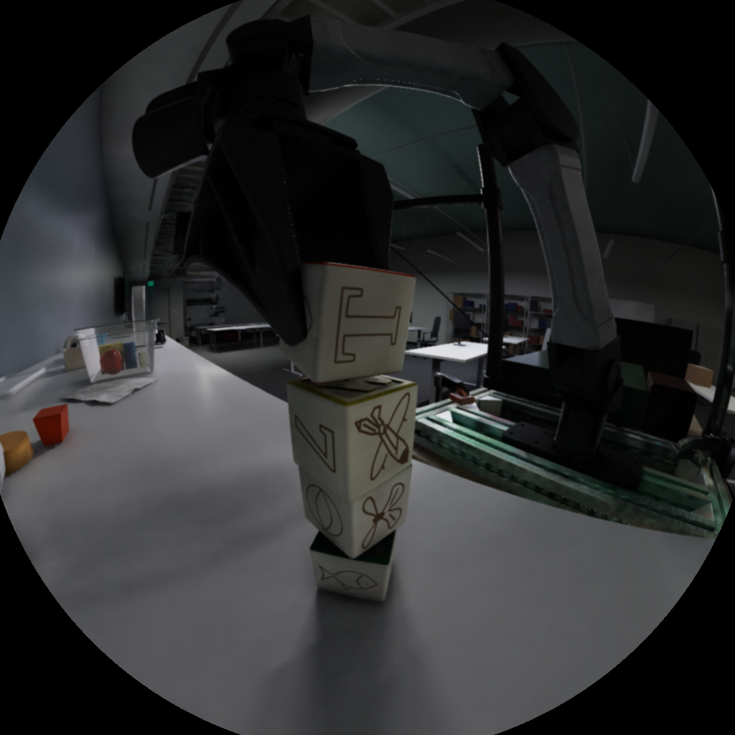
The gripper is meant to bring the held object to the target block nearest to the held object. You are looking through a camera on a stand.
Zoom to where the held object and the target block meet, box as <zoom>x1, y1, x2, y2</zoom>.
<zoom>180, 210, 470, 500</zoom>
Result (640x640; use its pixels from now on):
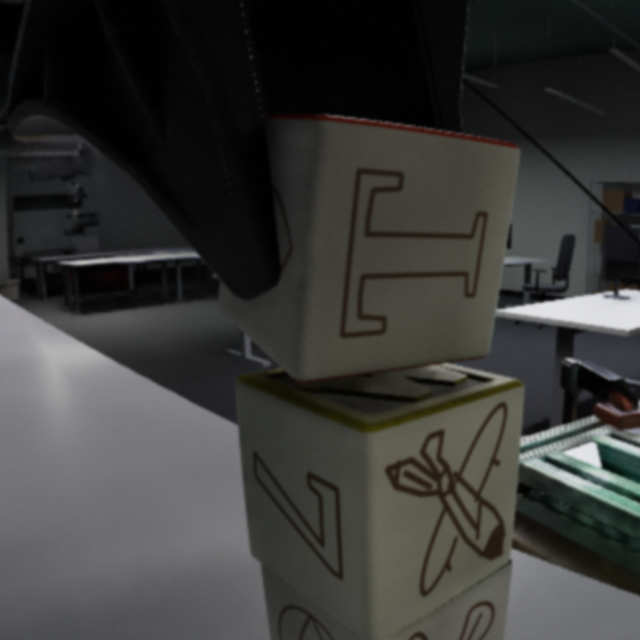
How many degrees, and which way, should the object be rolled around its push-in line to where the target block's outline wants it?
9.3° counterclockwise.
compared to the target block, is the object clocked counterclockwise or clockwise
clockwise
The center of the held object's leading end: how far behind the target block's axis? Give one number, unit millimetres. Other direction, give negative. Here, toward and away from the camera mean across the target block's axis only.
5.9
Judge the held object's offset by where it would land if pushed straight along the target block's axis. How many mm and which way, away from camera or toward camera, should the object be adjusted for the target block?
5.9 mm toward the camera.
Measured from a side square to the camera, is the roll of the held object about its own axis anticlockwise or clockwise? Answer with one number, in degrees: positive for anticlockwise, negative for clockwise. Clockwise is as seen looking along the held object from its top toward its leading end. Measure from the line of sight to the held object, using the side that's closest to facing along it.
31.0
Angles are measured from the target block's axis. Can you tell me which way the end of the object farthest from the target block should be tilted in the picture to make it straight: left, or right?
Left
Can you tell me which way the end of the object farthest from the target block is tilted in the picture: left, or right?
Right
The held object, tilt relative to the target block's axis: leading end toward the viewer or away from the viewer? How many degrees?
7.6° away
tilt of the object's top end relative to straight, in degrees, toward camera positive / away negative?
+7.6°
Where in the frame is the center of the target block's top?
[378, 377]
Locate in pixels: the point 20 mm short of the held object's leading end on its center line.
[360, 197]
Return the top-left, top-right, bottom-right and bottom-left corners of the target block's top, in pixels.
[230, 374], [384, 346], [529, 379], [367, 430]
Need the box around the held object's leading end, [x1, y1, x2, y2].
[216, 300, 492, 388]
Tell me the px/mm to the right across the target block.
7.2
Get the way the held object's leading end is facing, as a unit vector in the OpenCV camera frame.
[-0.12, 0.94, 0.32]
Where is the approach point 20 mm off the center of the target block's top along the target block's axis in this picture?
[379, 231]
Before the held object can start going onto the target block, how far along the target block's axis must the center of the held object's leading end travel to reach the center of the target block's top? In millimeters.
5.0 mm
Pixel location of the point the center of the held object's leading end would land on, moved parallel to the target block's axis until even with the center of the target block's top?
[346, 367]
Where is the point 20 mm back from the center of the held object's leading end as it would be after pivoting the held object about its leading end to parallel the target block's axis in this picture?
[347, 196]
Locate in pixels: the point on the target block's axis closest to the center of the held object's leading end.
[378, 342]
